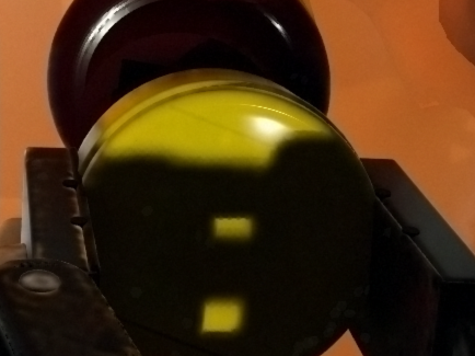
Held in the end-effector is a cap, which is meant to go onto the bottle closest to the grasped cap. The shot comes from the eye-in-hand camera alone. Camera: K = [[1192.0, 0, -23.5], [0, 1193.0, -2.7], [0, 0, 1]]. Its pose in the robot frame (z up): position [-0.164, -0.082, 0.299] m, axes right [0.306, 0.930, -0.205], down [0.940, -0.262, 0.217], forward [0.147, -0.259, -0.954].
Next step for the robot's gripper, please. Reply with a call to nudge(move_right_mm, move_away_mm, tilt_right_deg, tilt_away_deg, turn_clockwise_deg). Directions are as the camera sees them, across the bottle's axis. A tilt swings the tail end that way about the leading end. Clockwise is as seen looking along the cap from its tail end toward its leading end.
nudge(-5.2, -2.9, -10, 5, 0)

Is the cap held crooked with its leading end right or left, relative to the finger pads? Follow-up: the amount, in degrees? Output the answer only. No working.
right, 1°

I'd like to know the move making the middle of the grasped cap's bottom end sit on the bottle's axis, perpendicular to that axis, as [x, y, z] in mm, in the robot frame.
[-4.6, -3.8, 0.0]

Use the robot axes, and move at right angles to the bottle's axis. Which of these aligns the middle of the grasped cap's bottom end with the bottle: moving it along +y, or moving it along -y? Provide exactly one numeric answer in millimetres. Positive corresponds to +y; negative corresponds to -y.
-3.8

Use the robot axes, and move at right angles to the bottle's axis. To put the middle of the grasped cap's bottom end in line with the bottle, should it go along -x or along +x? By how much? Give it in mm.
-x, 4.6 mm

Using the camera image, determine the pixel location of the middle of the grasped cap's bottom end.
[207, 208]

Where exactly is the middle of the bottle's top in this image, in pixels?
[179, 132]

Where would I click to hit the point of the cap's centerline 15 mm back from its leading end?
[227, 244]

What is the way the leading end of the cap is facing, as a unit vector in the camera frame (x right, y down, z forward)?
[0.02, -0.14, 0.99]

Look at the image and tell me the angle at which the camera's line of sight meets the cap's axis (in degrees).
20°

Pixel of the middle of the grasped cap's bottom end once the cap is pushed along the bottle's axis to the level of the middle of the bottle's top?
[210, 154]
